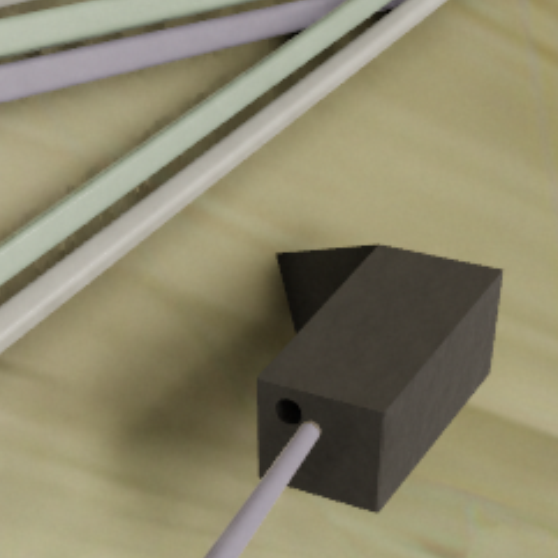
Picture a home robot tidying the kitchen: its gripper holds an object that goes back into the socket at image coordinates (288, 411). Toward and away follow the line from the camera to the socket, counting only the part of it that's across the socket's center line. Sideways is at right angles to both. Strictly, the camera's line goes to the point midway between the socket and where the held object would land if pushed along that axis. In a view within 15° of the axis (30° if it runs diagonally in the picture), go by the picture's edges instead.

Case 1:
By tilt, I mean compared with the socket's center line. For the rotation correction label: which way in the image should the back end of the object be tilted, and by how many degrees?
Left, 4°
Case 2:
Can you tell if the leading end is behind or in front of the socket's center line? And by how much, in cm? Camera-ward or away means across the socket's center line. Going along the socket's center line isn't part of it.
In front, 0.9 cm
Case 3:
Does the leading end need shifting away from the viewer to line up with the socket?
Yes
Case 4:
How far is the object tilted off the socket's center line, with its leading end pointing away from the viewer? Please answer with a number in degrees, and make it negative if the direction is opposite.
5
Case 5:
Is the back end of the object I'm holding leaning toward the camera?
Yes.
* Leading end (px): (311, 428)
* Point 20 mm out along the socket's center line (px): (238, 468)
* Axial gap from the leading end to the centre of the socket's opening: 0.9 cm
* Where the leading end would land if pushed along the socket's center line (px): (333, 403)
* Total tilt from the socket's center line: 6°
